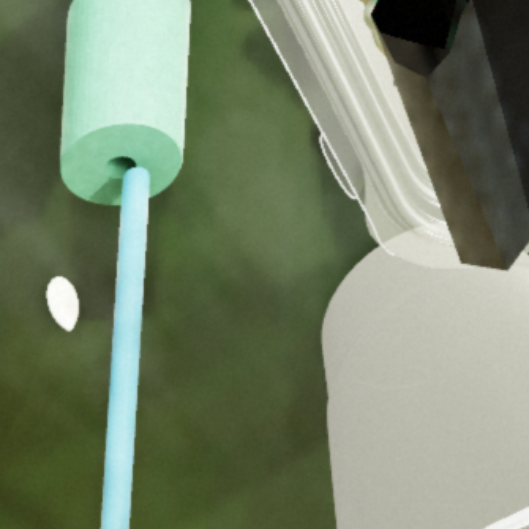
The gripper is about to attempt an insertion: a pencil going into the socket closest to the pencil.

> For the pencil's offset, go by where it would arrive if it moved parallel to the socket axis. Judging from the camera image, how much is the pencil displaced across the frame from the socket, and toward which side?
4.2 mm toward the right
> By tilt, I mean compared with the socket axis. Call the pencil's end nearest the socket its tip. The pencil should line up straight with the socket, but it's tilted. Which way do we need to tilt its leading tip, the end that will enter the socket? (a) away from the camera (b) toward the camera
b
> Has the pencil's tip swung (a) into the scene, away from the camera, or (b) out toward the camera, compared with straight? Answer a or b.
a
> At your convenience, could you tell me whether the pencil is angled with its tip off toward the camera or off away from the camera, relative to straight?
Away
